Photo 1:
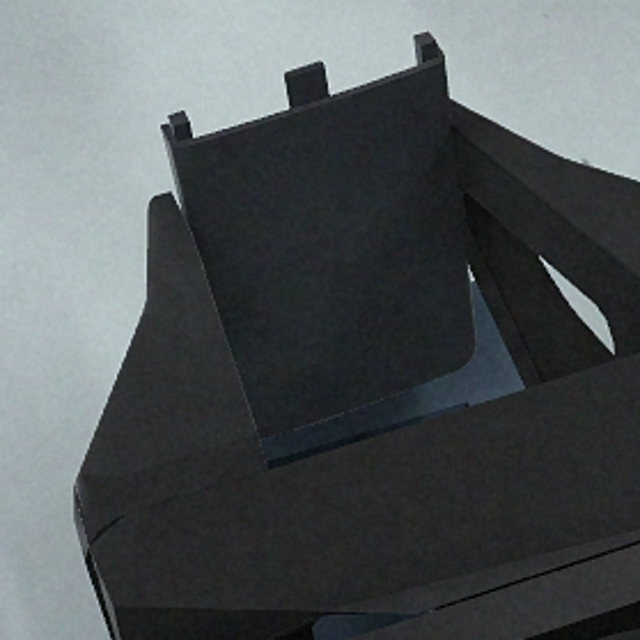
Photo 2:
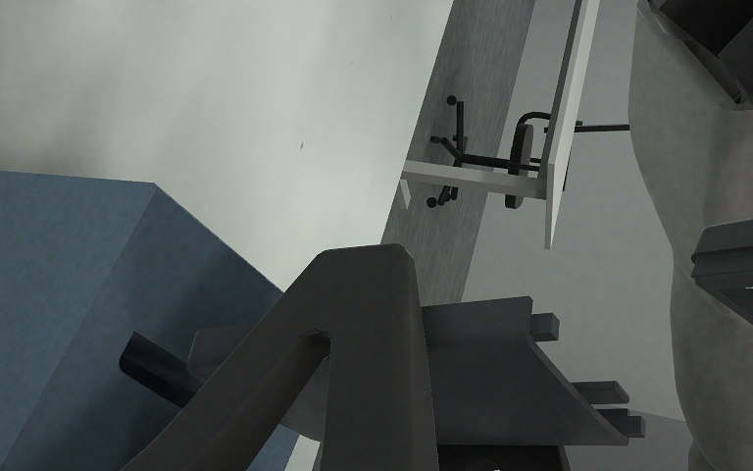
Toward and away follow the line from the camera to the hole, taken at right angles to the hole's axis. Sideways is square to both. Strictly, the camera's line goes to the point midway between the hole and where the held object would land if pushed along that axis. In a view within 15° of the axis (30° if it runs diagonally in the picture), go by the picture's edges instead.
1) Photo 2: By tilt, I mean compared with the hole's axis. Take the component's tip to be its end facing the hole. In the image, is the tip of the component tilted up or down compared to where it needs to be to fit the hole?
down
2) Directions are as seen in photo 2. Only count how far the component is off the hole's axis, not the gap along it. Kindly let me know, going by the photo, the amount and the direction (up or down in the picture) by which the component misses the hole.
Up, 3 mm
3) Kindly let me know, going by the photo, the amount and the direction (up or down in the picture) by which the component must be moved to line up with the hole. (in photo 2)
Down, 3 mm
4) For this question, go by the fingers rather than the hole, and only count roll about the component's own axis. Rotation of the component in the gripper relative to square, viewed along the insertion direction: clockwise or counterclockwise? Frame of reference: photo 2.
Counterclockwise
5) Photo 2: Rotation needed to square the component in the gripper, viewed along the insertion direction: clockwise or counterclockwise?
Clockwise
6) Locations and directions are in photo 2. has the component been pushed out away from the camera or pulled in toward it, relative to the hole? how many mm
pushed out away from the camera, 1 mm
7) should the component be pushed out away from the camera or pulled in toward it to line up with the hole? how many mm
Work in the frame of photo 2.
pulled in toward the camera, 1 mm
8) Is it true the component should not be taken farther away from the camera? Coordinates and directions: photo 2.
Yes
